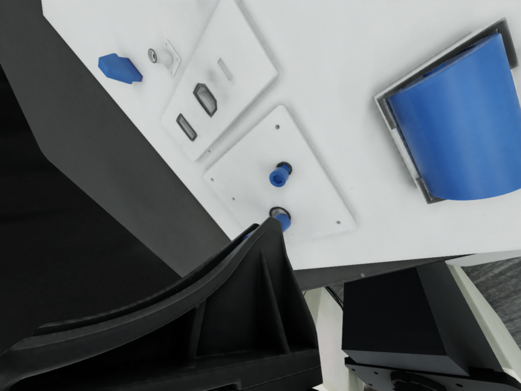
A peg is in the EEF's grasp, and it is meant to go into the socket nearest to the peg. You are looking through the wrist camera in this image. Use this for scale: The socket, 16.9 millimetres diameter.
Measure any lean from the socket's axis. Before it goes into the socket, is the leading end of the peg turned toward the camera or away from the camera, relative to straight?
away
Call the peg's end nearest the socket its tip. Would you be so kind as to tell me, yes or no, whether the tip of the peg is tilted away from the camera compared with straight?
Yes
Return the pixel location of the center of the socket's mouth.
(279, 216)
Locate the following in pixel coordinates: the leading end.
(283, 221)
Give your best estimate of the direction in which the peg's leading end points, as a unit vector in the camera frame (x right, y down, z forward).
[0.57, -0.23, 0.79]
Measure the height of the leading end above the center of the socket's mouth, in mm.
5.2 mm
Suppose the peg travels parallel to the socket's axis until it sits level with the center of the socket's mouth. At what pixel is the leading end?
(284, 217)
